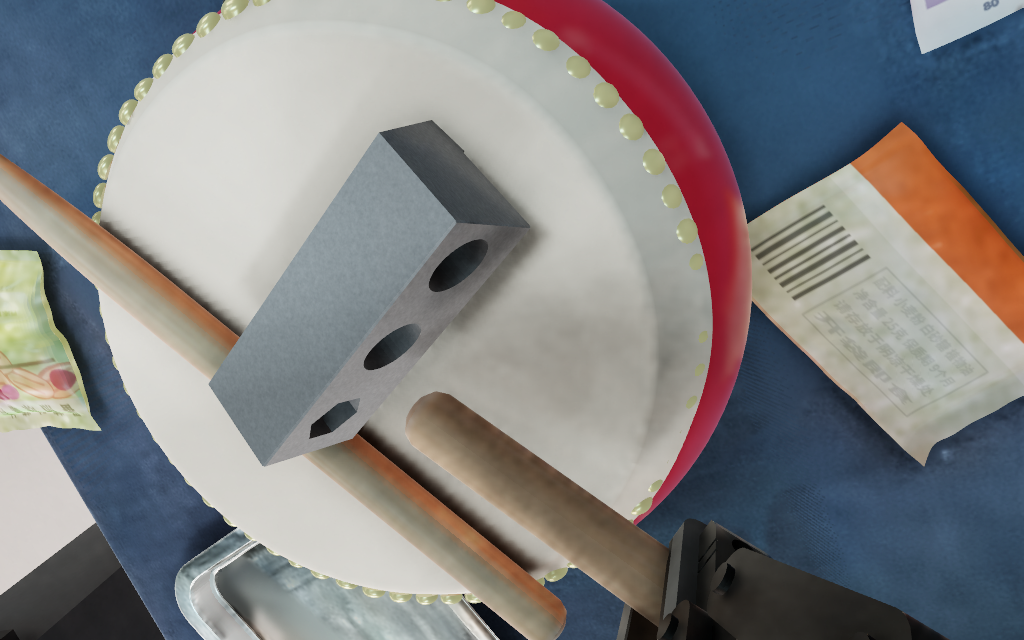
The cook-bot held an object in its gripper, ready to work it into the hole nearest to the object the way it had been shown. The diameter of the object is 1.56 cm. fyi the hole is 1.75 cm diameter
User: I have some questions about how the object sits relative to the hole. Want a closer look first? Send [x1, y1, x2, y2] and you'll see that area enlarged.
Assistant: [270, 270, 610, 610]
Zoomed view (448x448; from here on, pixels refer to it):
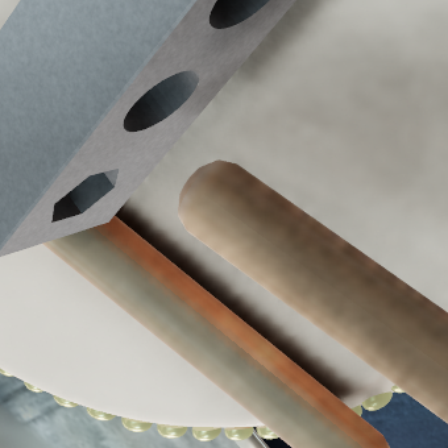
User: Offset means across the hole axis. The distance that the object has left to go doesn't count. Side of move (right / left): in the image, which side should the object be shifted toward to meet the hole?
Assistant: Right
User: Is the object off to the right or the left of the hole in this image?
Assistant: The left
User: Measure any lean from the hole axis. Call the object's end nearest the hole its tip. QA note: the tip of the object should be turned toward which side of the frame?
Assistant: Right
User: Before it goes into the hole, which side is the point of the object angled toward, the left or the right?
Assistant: It's angled toward the left.
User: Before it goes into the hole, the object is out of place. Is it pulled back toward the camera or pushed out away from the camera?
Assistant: Pushed out
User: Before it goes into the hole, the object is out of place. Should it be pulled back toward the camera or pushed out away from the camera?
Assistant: Pulled back
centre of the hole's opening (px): (162, 101)
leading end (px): (192, 183)
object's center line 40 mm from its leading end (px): (365, 307)
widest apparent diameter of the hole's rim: 92 px
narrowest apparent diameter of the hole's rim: 33 px
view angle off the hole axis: 69°
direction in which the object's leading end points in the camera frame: [-0.81, -0.53, 0.23]
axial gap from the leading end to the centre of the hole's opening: 16 mm
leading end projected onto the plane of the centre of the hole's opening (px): (145, 121)
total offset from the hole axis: 6 mm
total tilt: 16°
